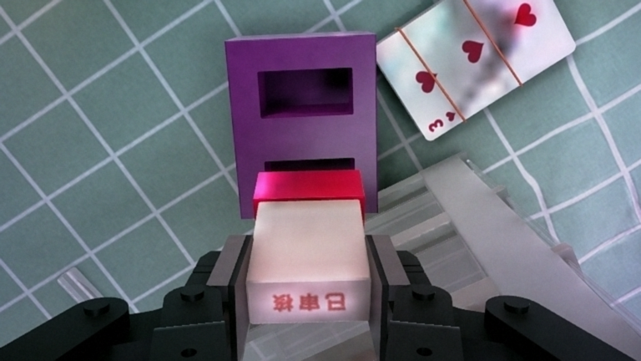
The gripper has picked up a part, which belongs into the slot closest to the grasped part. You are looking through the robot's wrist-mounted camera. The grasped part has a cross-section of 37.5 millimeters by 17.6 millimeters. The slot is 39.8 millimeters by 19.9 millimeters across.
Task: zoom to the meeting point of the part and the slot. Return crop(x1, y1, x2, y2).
crop(150, 50, 430, 330)
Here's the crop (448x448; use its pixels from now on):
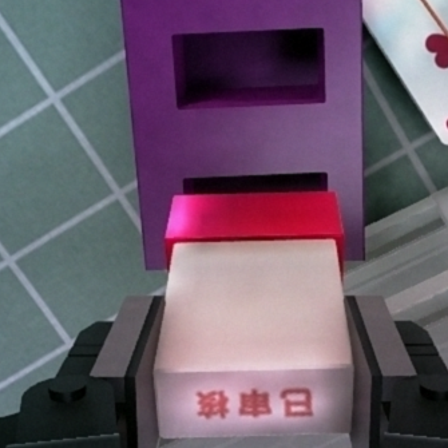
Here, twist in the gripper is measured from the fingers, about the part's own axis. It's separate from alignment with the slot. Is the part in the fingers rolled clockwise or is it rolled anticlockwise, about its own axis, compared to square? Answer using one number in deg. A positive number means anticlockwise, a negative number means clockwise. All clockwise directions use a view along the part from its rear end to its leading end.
2
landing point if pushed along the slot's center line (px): (256, 184)
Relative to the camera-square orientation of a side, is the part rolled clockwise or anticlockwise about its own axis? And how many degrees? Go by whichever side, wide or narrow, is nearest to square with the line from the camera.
2 degrees anticlockwise
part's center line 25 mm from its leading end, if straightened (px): (255, 264)
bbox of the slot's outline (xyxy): [182, 171, 329, 246]
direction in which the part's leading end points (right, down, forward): [-0.01, -0.45, 0.89]
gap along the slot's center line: 35.8 mm
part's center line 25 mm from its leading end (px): (255, 282)
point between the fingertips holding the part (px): (254, 357)
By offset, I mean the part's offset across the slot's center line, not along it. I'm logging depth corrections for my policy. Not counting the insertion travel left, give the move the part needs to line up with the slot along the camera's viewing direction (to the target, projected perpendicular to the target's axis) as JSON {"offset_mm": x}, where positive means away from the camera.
{"offset_mm": 7.2}
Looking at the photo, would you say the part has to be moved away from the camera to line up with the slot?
Yes
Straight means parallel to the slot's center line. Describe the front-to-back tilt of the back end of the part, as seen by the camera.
Leaning away from the camera
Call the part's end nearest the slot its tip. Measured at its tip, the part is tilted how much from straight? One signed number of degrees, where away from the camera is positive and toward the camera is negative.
-9°
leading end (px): (255, 226)
